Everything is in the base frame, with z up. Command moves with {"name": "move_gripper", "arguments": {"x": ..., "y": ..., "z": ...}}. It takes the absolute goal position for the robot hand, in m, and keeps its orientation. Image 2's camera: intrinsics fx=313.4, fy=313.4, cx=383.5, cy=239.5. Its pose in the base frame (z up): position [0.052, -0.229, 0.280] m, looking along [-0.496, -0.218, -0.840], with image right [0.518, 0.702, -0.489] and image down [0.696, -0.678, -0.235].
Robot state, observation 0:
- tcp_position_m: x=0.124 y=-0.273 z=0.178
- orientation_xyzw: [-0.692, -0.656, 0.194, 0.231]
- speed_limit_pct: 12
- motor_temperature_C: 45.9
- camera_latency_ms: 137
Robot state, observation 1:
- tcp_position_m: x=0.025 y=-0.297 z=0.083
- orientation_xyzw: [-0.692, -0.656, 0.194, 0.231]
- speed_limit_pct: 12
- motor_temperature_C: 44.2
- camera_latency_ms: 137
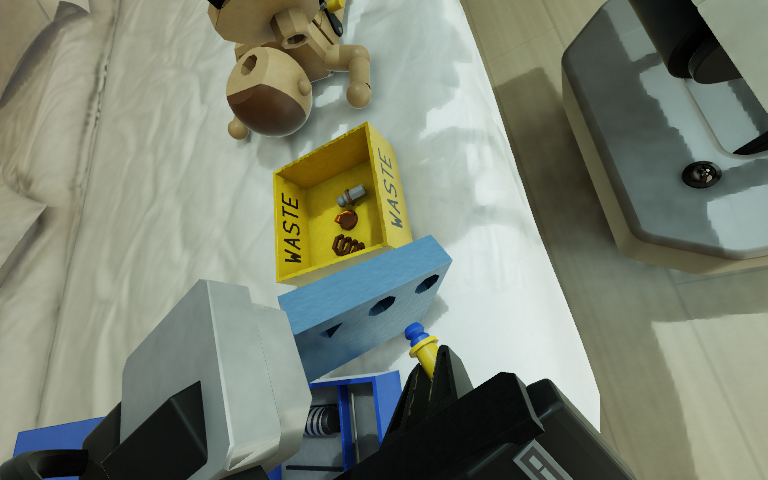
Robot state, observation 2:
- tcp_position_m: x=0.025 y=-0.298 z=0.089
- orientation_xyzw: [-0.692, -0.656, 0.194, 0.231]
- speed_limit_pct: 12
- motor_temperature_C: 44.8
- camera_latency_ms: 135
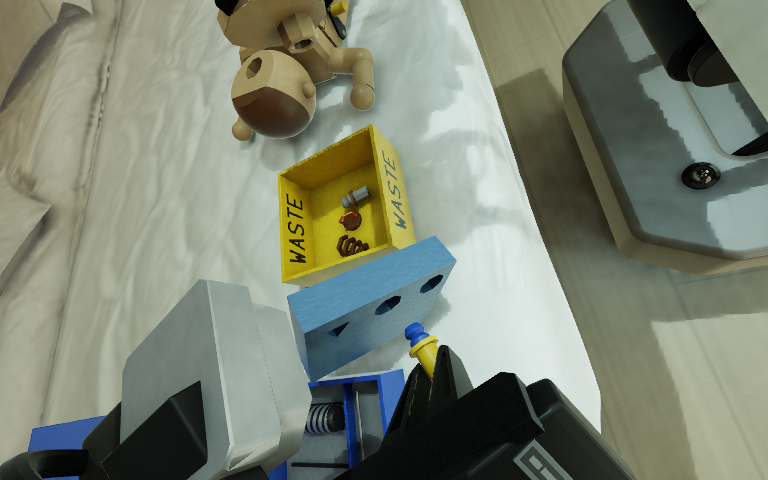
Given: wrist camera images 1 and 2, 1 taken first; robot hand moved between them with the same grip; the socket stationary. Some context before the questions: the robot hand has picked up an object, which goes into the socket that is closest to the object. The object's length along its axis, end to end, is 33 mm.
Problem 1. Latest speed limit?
12%
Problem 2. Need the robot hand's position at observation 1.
x=0.025 y=-0.297 z=0.083
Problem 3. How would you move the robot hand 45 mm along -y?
{"name": "move_gripper", "arguments": {"x": 0.025, "y": -0.343, "z": 0.089}}
